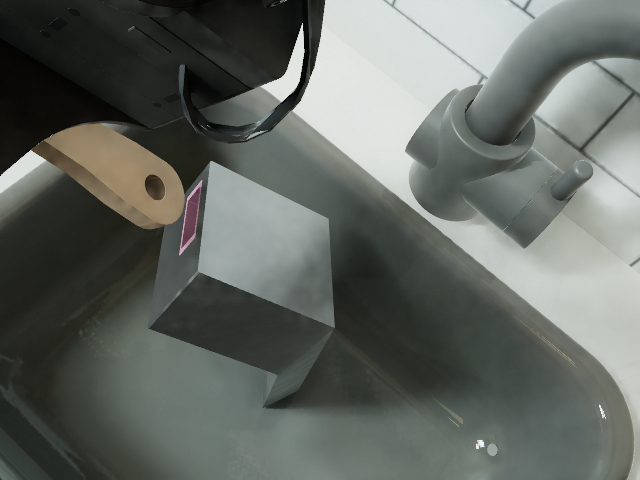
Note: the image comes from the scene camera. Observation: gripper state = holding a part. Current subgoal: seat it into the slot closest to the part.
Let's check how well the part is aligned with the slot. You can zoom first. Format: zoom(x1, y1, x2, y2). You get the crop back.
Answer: zoom(20, 80, 250, 310)
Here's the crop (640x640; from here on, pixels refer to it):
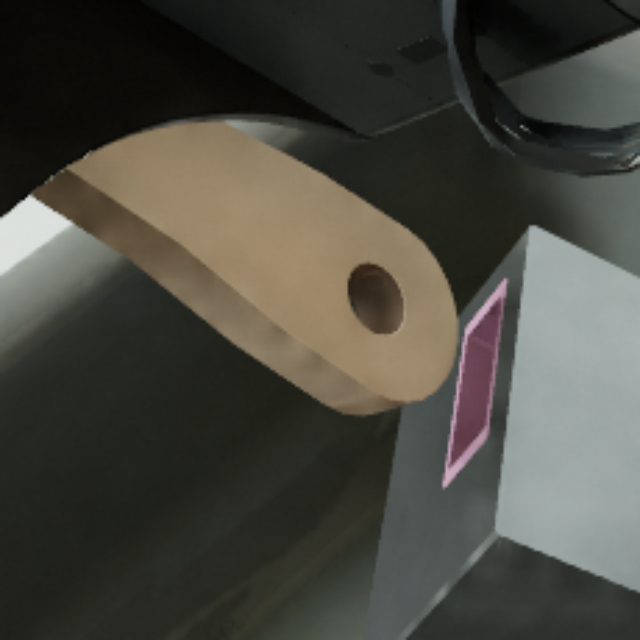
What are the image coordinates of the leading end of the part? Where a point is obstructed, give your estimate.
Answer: [433, 359]
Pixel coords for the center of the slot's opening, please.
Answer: [475, 380]
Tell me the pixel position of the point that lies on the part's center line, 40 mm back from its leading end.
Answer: [172, 189]
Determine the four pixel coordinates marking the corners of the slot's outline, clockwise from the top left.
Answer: [502, 292], [485, 427], [448, 471], [467, 336]
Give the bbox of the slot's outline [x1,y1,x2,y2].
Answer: [448, 292, 502, 471]
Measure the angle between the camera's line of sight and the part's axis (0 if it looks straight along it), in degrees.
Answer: 54.3 deg
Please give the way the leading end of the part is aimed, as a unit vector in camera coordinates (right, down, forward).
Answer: [0.54, 0.42, 0.73]
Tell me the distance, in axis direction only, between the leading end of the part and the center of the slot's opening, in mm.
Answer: 7.1 mm
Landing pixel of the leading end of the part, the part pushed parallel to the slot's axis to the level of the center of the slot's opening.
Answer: [485, 382]
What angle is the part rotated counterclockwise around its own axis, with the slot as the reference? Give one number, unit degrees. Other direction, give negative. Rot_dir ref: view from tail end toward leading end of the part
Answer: -15.9
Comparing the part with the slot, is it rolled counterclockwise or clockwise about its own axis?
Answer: Clockwise
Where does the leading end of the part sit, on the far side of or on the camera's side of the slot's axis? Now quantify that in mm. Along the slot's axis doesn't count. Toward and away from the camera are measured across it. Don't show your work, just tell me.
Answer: Camera's side, 4.4 mm
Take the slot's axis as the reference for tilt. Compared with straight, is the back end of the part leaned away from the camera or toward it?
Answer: Toward the camera
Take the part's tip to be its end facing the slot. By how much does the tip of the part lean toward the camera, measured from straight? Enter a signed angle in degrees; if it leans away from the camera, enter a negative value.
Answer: -21.1°
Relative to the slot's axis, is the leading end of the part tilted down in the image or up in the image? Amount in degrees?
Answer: Down, 7.3 deg
